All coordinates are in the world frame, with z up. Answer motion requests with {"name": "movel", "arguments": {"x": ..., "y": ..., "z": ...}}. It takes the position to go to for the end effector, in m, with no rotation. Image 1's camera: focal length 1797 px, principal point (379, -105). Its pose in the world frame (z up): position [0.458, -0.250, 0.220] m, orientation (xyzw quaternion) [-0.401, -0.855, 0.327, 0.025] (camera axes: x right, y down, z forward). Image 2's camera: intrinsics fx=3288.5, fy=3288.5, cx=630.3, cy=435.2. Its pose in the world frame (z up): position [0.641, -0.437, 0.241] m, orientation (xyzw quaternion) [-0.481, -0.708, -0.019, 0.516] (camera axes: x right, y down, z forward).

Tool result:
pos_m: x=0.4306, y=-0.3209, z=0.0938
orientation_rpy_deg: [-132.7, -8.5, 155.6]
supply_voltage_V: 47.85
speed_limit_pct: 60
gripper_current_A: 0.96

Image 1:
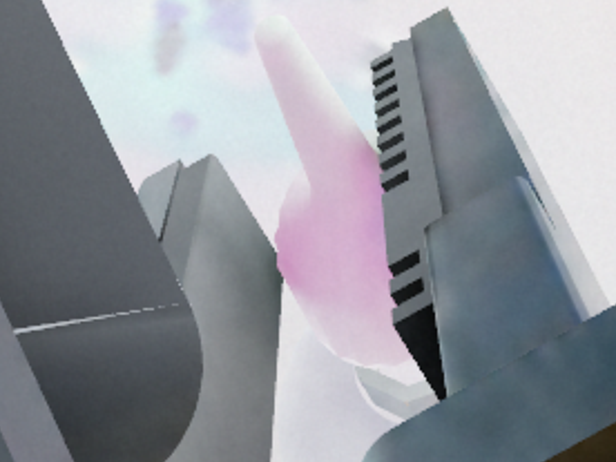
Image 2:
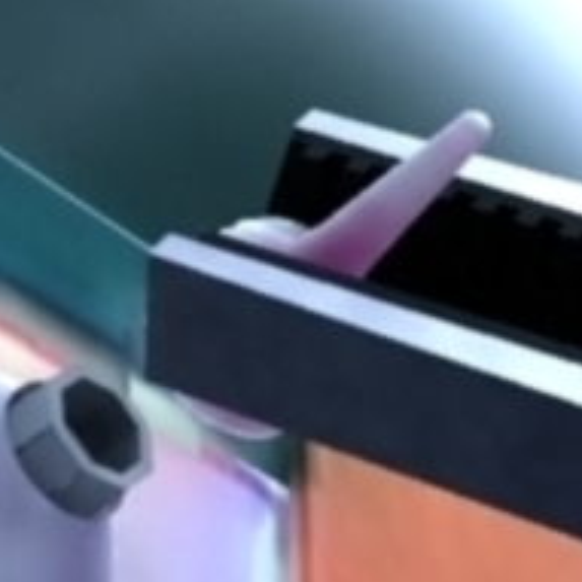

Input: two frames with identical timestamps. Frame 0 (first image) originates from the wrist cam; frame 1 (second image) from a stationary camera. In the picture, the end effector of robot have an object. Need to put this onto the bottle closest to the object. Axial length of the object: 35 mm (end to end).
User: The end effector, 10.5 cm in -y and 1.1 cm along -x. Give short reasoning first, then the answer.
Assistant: Now at x=0.4306, y=-0.3209, z=0.0938
Move by x=-0.0110, y=-0.1050, z=0.0000
x: 0.4306 - 0.0110 = 0.4196
y: -0.3209 - 0.1050 = -0.4259
z: 0.0938 + 0.0000 = 0.0938
Answer: {"name": "movel", "arguments": {"x": 0.4196, "y": -0.4259, "z": 0.0938}}
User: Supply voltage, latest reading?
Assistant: 47.85 V
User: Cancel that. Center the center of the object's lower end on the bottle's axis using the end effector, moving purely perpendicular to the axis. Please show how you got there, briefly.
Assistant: Now at x=0.4306, y=-0.3209, z=0.0938
Move by x=0.0003, y=-0.0018, z=0.0000
x: 0.4306 + 0.0003 = 0.4309
y: -0.3209 - 0.0018 = -0.3227
z: 0.0938 + 0.0000 = 0.0938
Answer: {"name": "movel", "arguments": {"x": 0.4309, "y": -0.3227, "z": 0.0938}}
